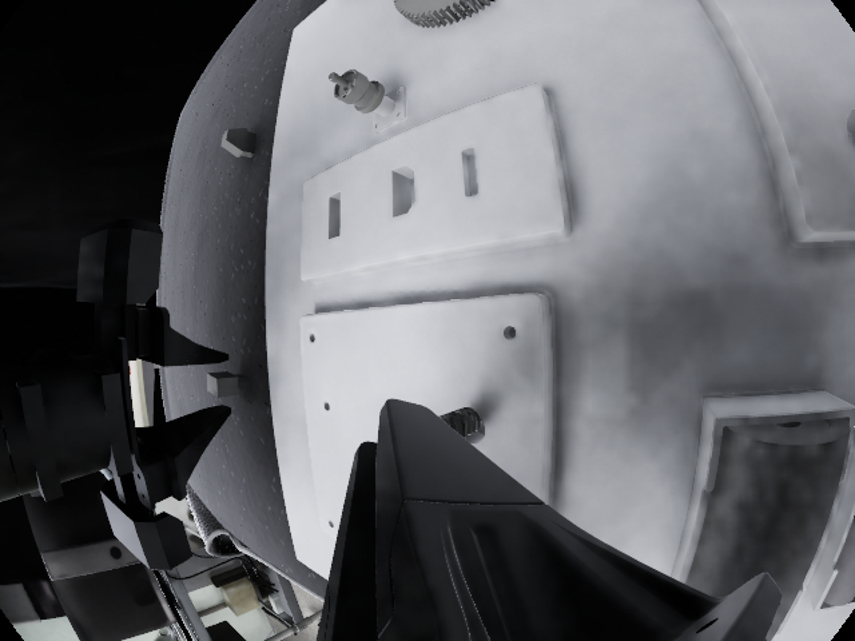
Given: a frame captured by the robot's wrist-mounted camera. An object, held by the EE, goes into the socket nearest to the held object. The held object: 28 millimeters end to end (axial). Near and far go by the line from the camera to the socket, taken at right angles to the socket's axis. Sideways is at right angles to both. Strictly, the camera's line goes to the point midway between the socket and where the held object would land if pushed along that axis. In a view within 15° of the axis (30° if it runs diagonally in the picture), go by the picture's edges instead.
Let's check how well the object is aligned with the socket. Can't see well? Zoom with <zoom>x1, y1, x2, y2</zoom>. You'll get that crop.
<zoom>380, 360, 520, 500</zoom>
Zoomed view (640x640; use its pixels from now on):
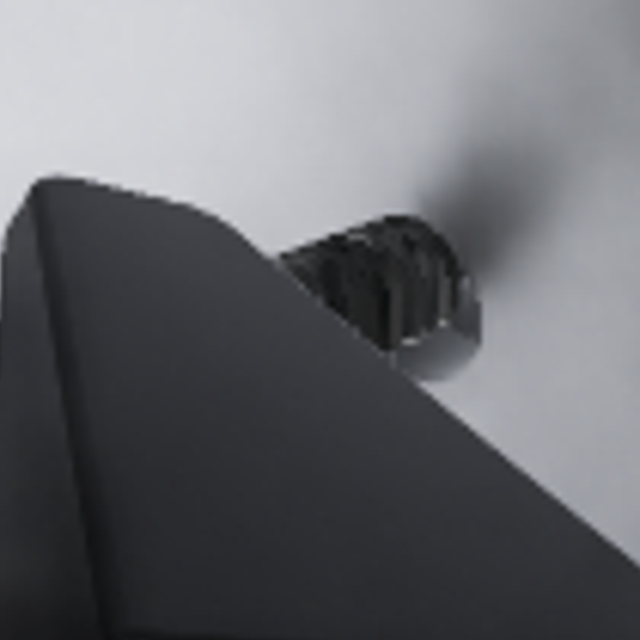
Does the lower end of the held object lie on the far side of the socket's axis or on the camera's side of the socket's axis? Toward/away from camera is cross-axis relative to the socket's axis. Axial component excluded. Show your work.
Leading end at (408, 274), socket at (421, 317)
Gap along the axis ≈ 3.2 mm
Pushed straight in, it lands at (431, 263)
Its miss has a component of 34.5 px towards the camera
Scale that way ≈ 12.74 px/mm
Offset = 34.5 / 12.74 = 2.7 mm
Answer: Camera's side
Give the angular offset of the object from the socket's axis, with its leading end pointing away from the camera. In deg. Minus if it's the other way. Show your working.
If it were straight, the object would be seen about 33° from end-on
It's seen about 36° from end-on
Its rear end leans 36 - 33 = 3° away from the camera, so its leading end points towards the camera
Answer: -3
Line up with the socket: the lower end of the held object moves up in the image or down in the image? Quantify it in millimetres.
Down, 2.9 mm
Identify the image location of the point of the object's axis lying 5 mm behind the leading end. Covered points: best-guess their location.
(364, 293)
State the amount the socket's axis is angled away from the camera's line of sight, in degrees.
33°
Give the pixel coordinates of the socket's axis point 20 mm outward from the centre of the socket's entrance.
(249, 408)
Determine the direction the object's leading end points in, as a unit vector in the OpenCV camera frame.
[0.64, 0.00, 0.77]
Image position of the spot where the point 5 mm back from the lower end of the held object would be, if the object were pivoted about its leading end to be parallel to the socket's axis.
(368, 294)
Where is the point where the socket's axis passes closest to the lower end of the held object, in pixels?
(397, 330)
